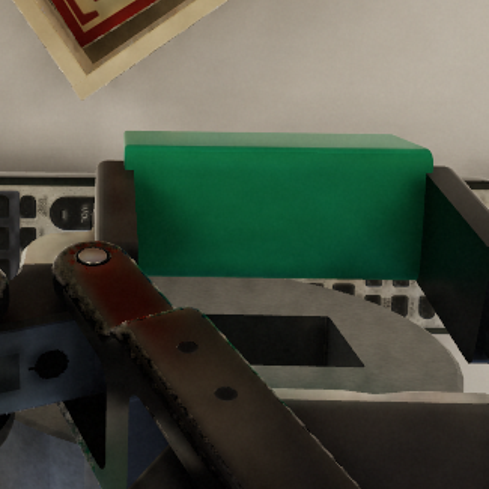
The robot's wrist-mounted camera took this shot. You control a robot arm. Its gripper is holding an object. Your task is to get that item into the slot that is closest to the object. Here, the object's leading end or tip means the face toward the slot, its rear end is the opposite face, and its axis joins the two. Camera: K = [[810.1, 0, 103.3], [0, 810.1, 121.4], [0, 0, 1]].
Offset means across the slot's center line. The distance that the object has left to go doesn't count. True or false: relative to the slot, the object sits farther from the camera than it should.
False
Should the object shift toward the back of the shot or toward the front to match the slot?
Toward the back
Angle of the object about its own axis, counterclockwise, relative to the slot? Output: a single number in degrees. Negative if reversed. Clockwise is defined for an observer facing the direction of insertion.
1
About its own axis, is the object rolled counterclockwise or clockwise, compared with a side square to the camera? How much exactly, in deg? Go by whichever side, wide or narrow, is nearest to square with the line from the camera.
counterclockwise, 11°
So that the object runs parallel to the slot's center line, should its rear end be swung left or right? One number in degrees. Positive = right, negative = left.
0
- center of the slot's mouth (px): (201, 336)
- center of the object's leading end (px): (262, 262)
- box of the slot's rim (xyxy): [51, 311, 366, 367]
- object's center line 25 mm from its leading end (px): (266, 147)
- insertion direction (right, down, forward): [-0.01, 0.99, 0.11]
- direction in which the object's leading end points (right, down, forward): [-0.01, 0.99, 0.12]
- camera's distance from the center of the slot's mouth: 18.8 cm
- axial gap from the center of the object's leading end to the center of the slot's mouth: 18.4 mm
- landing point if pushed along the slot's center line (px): (260, 345)
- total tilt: 1°
